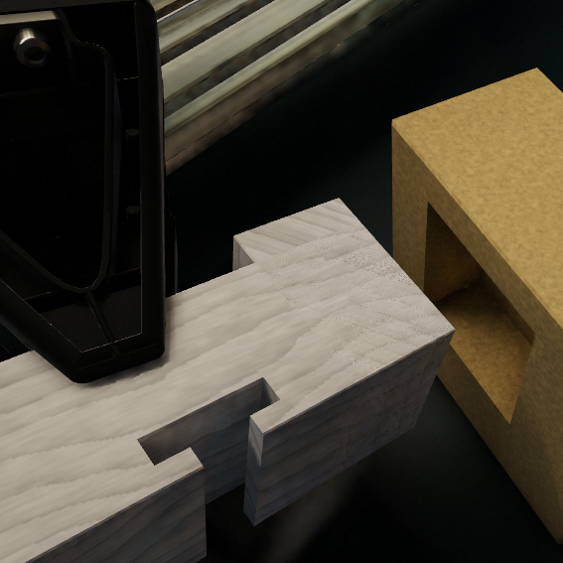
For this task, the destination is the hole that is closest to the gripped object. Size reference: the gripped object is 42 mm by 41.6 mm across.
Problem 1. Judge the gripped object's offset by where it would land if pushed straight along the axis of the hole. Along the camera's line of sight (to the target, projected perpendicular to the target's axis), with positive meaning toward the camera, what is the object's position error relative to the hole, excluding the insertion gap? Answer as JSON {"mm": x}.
{"mm": 3}
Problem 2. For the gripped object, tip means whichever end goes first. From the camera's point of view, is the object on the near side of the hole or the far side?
The near side.
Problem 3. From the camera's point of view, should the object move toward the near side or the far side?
Toward the far side.
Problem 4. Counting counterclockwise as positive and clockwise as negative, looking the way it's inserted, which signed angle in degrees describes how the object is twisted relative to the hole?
-4°
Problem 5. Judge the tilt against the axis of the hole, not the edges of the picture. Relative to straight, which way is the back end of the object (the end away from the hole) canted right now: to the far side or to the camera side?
Camera side
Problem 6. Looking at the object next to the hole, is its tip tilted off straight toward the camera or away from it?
Its tip is tilted off away from the camera.
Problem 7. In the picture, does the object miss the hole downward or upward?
It misses upward in the picture.
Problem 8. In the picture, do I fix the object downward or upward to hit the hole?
Fix it downward in the picture.
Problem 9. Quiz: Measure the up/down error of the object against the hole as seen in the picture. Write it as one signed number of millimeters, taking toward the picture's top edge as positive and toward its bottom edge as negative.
+10 mm
